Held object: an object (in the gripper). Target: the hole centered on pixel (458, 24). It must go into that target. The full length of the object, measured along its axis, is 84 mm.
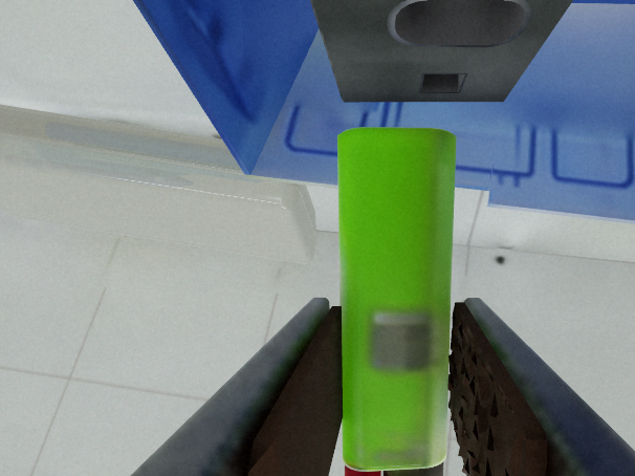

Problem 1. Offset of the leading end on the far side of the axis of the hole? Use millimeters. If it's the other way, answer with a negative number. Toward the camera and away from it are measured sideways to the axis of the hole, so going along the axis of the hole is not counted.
-1.3
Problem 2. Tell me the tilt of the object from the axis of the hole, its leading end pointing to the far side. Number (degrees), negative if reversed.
-0.2
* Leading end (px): (396, 132)
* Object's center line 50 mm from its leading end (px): (396, 362)
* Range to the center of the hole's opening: 9.9 cm
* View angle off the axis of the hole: 60.4°
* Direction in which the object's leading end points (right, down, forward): [0.00, -0.99, -0.11]
